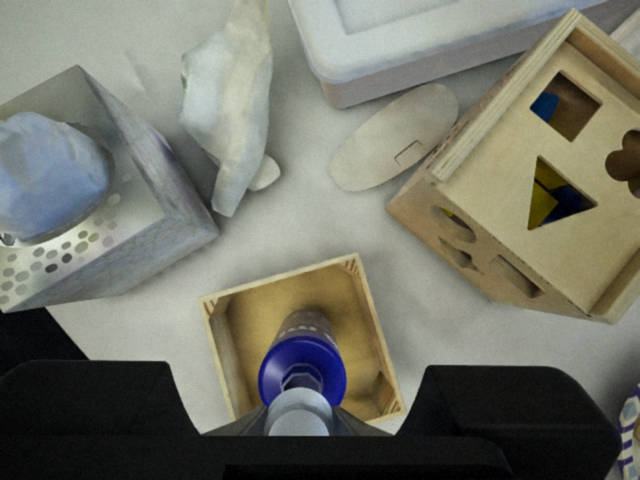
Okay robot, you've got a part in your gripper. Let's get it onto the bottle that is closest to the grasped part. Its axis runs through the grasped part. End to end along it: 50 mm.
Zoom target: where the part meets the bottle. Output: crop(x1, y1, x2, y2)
crop(220, 340, 360, 480)
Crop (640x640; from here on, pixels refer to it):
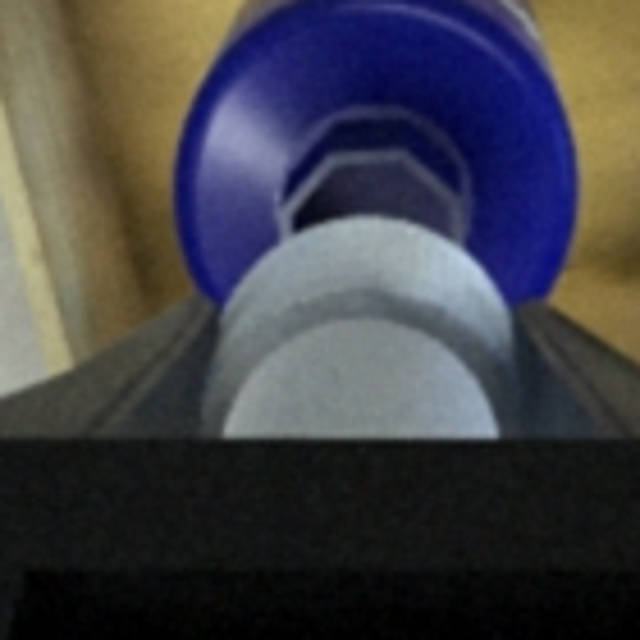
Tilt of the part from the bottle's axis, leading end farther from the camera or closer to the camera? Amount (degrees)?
Farther, 1°
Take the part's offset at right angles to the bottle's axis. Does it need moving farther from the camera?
Yes.
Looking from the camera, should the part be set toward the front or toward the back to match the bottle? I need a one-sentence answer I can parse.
It should be set toward the back.
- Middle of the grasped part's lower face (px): (364, 377)
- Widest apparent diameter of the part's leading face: 325 px
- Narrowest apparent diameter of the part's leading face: 311 px
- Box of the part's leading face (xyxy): [207, 216, 521, 540]
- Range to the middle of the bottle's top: 20.7 cm
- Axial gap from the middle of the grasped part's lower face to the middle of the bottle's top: 40.8 mm
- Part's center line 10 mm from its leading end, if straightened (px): (361, 427)
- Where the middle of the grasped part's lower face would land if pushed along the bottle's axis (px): (374, 225)
